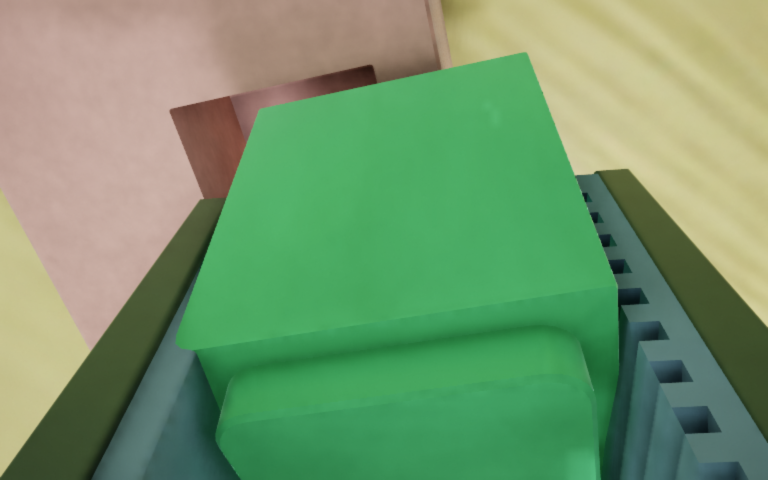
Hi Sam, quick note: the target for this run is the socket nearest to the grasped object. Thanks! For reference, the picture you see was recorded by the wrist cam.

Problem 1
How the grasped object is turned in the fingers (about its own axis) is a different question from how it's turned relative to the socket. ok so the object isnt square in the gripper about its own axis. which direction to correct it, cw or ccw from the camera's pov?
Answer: cw
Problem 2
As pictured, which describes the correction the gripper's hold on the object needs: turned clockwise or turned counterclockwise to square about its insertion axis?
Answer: It needs to be turned clockwise.
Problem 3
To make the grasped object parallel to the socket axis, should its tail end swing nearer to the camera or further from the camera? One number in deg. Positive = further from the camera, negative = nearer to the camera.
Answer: -8.7
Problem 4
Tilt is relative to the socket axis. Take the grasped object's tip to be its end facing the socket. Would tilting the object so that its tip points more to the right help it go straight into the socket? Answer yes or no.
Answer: yes
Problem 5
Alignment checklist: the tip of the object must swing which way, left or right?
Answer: right
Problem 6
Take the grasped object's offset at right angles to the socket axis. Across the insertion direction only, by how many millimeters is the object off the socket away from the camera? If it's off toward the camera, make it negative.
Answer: -12.9 mm
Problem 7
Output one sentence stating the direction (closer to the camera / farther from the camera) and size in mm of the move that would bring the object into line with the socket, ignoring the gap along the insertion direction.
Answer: Move it 12.9 mm farther from the camera.
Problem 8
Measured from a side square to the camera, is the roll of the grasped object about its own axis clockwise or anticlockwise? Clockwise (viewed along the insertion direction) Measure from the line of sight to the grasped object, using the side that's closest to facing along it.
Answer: anticlockwise
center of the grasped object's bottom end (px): (416, 191)
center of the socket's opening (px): (298, 185)
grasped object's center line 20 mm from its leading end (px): (419, 298)
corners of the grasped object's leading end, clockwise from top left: (258, 108), (527, 50), (549, 262), (332, 297)
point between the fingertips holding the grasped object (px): (417, 284)
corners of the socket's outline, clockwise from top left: (168, 109), (372, 63), (419, 256), (238, 285)
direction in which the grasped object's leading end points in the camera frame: [0.02, -0.62, 0.78]
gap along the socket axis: 17.2 mm
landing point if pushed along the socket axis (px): (420, 146)
